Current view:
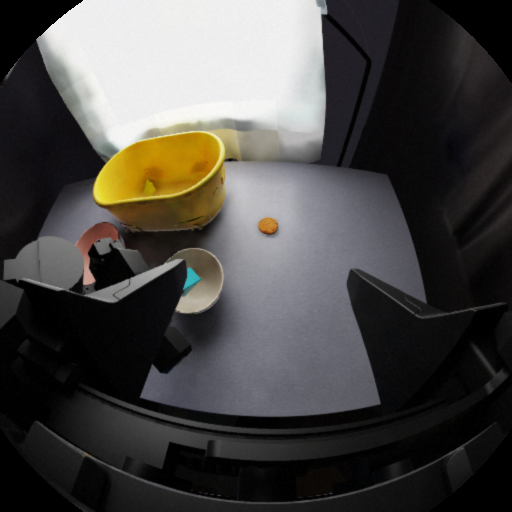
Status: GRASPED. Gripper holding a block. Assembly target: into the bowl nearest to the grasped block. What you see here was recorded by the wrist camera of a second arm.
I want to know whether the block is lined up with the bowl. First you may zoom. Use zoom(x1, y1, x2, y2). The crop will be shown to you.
zoom(130, 220, 260, 350)
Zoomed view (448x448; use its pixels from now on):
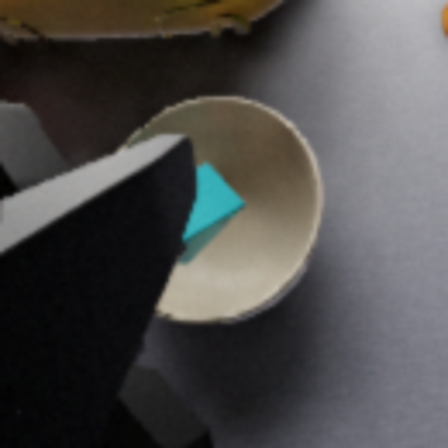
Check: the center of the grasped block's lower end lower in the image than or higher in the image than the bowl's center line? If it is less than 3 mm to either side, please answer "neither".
Lower
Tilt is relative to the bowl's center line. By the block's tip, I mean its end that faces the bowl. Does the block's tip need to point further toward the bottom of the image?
Yes
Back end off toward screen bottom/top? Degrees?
Toward screen bottom, 11°
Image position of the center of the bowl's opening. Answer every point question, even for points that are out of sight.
[203, 204]
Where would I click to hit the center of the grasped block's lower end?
[197, 214]
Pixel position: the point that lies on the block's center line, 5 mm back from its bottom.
[194, 212]
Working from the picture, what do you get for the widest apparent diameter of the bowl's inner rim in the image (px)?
228 px
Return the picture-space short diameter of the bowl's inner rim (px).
206 px
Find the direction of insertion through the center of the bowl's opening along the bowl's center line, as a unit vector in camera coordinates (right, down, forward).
[0.02, 0.43, 0.90]
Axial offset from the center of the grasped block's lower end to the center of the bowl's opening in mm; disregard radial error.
Can't tell exactly at this size: roughly 0 to 20 mm. A closer look would settle it.
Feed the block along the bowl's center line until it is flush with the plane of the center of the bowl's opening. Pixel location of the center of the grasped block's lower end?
[203, 220]
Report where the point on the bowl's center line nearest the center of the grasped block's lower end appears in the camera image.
[197, 197]
